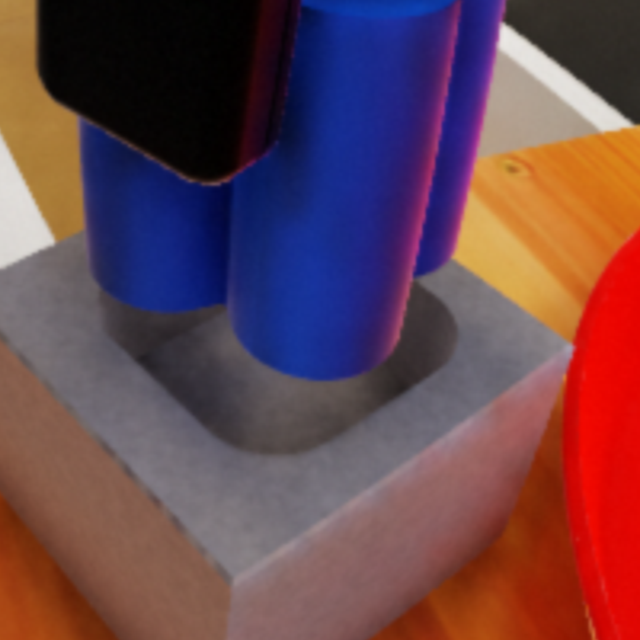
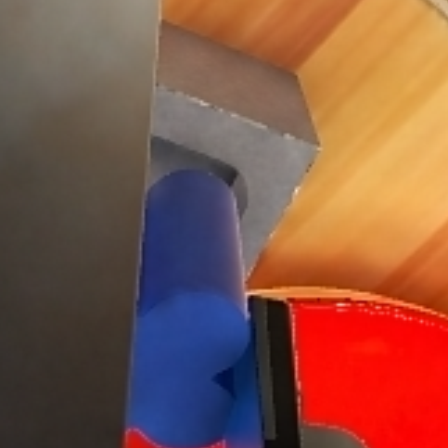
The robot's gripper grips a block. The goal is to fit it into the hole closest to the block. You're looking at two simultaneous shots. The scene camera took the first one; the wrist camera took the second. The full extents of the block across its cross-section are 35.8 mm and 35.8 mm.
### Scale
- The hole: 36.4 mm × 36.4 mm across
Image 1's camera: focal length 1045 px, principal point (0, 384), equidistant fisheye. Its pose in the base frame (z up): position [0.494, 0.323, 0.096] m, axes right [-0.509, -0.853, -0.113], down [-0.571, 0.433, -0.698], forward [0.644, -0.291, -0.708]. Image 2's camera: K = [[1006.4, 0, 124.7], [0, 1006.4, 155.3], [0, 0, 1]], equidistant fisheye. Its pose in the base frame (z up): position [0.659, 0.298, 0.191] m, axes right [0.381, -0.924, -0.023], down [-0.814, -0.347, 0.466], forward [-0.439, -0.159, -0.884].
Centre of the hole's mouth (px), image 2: (146, 217)
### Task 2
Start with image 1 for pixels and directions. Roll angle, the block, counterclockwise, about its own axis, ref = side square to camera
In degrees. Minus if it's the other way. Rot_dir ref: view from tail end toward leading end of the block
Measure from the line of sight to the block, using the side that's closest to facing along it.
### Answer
-24
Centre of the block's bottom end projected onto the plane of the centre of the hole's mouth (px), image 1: (271, 316)
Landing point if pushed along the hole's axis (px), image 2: (142, 215)
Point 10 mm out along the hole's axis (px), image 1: (283, 248)
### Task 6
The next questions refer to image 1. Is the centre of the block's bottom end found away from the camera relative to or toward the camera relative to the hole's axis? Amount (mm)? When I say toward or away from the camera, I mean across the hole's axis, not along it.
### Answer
Toward, 0.5 mm
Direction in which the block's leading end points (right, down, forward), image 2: [0.03, -0.48, 0.87]
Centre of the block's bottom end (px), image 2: (141, 244)
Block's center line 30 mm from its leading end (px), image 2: (138, 341)
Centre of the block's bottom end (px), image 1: (277, 242)
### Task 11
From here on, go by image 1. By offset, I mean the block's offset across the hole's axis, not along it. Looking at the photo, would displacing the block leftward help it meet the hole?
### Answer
No
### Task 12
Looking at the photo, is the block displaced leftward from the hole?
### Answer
Yes
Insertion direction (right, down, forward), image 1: [0.11, 0.70, 0.71]
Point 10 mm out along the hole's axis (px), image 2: (145, 243)
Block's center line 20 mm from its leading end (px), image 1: (290, 87)
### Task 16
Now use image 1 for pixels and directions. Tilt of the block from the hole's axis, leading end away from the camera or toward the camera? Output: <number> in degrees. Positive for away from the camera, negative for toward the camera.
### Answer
1
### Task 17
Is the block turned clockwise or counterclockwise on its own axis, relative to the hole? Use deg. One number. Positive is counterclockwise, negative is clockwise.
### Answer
21
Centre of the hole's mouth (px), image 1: (278, 314)
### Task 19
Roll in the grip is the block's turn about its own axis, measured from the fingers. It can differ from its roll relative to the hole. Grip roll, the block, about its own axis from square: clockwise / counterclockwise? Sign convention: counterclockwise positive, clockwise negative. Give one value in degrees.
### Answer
8
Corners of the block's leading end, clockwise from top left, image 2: (50, 161), (240, 170), (224, 319), (52, 312)
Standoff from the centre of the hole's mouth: 11.1 mm
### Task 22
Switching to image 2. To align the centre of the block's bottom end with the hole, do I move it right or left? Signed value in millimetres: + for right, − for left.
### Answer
0.8
